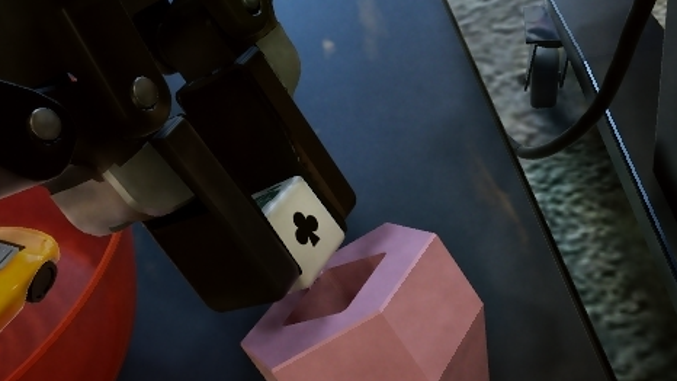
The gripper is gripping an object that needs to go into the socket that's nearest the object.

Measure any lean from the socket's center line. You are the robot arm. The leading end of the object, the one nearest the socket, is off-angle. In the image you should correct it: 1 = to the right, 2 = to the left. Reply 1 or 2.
2
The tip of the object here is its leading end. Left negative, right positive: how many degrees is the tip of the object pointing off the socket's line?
2°
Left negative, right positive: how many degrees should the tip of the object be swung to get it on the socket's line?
-2°
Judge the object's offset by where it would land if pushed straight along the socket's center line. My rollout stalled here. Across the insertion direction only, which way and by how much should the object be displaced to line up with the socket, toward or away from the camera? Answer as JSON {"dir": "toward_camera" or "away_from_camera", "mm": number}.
{"dir": "toward_camera", "mm": 1.5}
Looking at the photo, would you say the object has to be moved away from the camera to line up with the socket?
No
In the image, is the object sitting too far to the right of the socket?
No
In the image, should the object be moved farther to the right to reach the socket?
Yes
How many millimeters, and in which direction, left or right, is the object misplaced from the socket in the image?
2.9 mm, left
